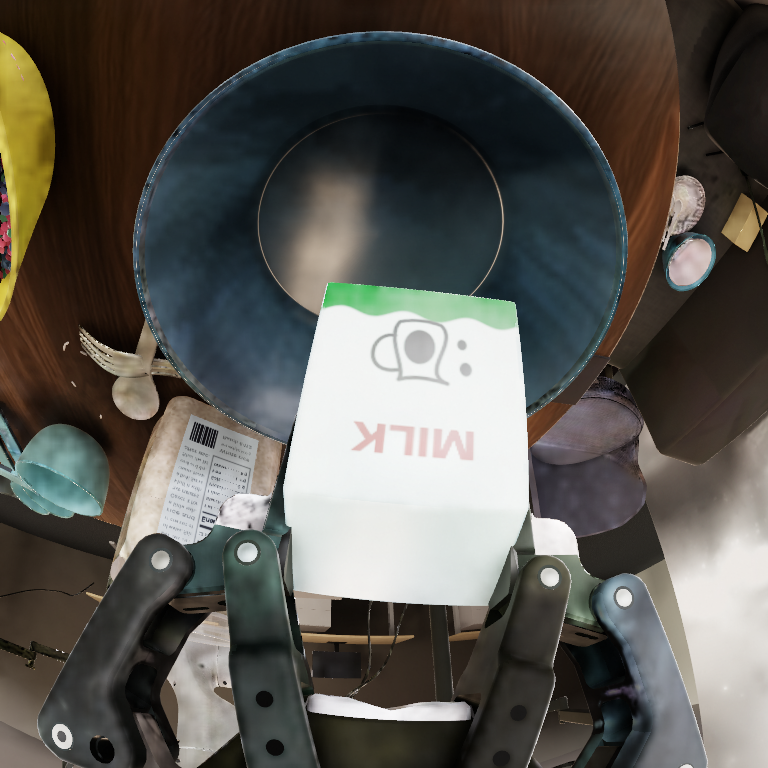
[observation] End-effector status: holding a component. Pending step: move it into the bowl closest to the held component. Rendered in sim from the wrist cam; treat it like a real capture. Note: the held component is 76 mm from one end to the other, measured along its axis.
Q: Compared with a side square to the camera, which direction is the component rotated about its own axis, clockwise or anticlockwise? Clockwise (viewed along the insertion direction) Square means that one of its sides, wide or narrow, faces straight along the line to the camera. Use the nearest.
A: Clockwise
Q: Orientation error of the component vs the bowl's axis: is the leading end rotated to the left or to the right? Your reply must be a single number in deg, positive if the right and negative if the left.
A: 9
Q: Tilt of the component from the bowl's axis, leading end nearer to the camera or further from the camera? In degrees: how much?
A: Nearer, 16 degrees
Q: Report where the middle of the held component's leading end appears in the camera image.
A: (414, 340)
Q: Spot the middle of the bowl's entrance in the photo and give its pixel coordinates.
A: (384, 316)
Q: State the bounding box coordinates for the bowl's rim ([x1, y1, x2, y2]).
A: [139, 41, 620, 456]
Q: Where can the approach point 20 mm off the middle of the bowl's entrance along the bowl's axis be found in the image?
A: (386, 357)
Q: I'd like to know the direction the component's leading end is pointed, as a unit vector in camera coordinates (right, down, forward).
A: [0.10, -0.89, 0.44]
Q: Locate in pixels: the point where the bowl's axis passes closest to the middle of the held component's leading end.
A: (385, 339)
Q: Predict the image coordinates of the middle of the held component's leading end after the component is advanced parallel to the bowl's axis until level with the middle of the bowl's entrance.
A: (411, 317)
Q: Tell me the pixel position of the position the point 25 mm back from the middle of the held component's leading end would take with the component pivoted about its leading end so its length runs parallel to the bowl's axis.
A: (422, 402)
